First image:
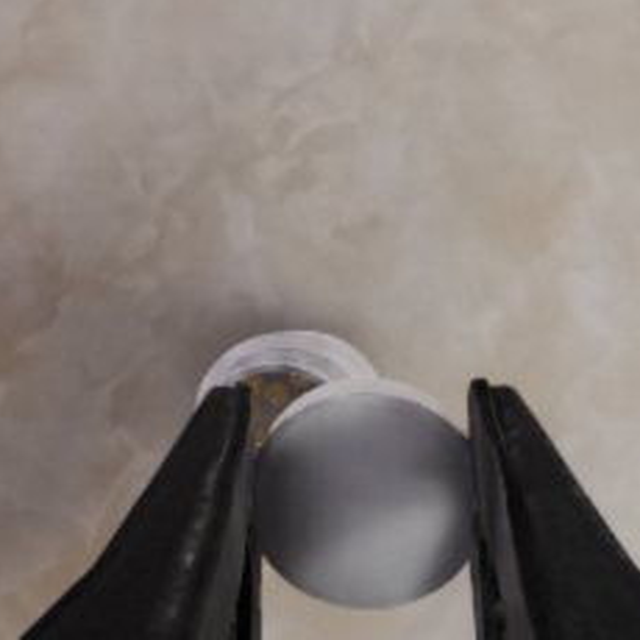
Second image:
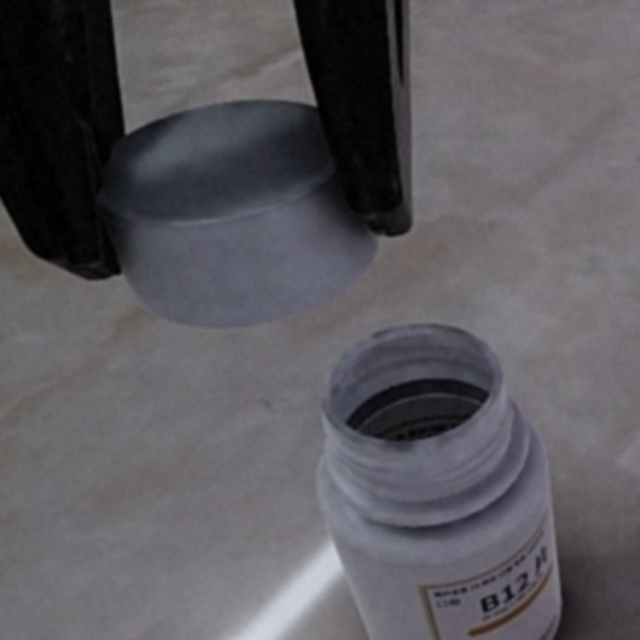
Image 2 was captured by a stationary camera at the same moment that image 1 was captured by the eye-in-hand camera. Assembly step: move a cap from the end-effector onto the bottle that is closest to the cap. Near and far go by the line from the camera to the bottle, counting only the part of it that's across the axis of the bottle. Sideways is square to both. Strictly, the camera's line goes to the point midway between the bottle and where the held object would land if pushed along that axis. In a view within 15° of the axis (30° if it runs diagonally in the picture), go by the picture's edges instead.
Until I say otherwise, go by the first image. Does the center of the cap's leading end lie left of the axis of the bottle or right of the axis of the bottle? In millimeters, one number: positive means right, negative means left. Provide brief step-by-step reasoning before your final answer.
Leading end at [366, 480], bottle at [276, 438]
Gap along the axis ≈ 20.7 mm
Pushed straight on, it lands at [368, 456]
Its miss has a component of 92.7 px right
Scale that way ≈ 6.48 px/mm
Offset = 92.7 / 6.48 = 14.3 mm
Answer: +14.3
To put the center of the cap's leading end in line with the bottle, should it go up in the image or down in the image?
Up
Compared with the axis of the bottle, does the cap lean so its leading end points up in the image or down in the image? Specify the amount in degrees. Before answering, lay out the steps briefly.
Leading end at [366, 480]
10 mm back along its center line: [366, 500]
If it were straight, that would be at [365, 495]
The difference has a component of 5.4 px down in the image
At about 7.72 px/mm, that's 5.4 / 7.72 = 0.7 mm
Its tail end leans asin(0.7 / 10) = 4° that way, so its leading end points up in the image
Answer: Up, 4 degrees
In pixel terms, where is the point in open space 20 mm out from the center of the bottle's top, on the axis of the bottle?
[258, 458]
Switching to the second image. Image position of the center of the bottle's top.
[412, 380]
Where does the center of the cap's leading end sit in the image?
[257, 256]
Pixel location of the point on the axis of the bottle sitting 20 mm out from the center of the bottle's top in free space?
[382, 257]
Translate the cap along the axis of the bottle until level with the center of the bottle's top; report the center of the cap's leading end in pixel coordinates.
[303, 384]
